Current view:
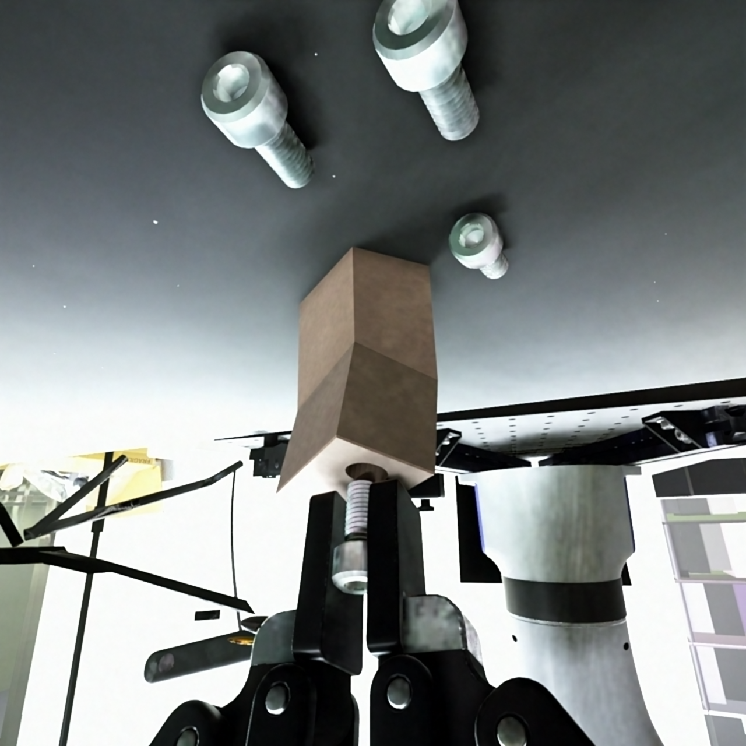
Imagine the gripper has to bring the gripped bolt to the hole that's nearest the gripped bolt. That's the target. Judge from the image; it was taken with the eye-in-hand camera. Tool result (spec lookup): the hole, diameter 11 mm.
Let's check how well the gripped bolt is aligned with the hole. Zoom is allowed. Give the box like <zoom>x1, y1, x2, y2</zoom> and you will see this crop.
<zoom>270, 420, 450, 600</zoom>
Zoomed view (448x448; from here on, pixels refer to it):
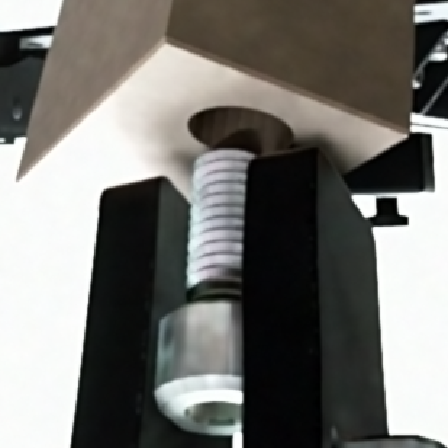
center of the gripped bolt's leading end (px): (229, 168)
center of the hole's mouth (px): (240, 132)
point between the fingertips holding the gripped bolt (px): (248, 211)
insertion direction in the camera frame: [0.11, -0.77, 0.63]
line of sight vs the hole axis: 64°
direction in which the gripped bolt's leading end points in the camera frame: [0.02, -0.71, 0.70]
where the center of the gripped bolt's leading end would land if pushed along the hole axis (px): (231, 159)
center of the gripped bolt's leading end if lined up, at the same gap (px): (239, 141)
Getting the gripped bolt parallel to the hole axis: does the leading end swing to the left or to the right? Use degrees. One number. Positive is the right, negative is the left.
5
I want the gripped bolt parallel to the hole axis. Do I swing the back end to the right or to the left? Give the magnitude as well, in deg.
left, 5°
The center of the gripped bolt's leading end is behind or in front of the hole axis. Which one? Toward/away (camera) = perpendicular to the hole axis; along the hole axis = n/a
behind
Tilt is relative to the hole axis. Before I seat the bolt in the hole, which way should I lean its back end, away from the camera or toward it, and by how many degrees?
Away from the camera, by 6 degrees.
